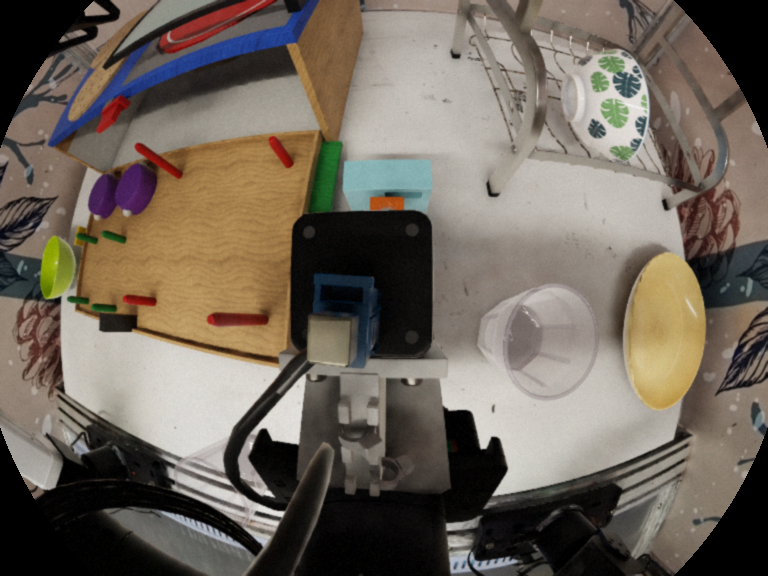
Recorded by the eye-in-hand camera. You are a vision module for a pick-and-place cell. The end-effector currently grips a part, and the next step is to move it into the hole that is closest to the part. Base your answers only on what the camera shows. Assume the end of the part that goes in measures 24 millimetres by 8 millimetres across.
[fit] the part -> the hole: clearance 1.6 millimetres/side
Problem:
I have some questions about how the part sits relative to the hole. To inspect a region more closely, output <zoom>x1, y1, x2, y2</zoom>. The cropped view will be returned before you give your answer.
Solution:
<zoom>310, 110, 450, 250</zoom>
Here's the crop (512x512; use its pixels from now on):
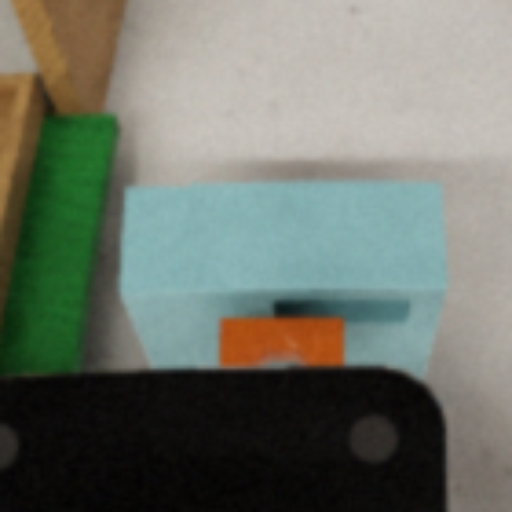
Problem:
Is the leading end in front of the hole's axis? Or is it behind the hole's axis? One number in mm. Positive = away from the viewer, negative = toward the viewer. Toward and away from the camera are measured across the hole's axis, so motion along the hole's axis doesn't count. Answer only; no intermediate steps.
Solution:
-2.4
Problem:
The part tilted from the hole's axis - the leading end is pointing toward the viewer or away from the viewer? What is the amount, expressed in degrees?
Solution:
5° toward
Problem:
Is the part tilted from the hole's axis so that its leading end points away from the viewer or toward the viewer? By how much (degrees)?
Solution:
5° toward
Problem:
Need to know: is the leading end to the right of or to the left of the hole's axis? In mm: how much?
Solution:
11.7 mm left
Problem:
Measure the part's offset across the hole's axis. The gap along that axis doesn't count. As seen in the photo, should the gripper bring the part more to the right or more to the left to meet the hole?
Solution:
It should bring it more to the right.
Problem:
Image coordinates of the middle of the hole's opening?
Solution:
(340, 311)
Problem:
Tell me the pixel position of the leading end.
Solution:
(282, 323)
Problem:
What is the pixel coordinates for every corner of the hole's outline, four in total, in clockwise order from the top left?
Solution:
(271, 300), (411, 300), (406, 323), (274, 323)
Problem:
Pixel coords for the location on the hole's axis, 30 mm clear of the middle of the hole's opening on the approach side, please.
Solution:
(343, 453)
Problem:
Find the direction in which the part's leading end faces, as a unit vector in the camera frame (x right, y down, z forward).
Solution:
[0.01, -1.00, 0.01]
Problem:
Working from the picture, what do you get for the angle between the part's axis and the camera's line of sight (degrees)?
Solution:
71
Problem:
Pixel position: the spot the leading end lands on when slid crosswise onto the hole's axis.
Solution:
(341, 327)
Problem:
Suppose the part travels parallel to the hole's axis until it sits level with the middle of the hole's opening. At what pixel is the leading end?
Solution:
(282, 307)
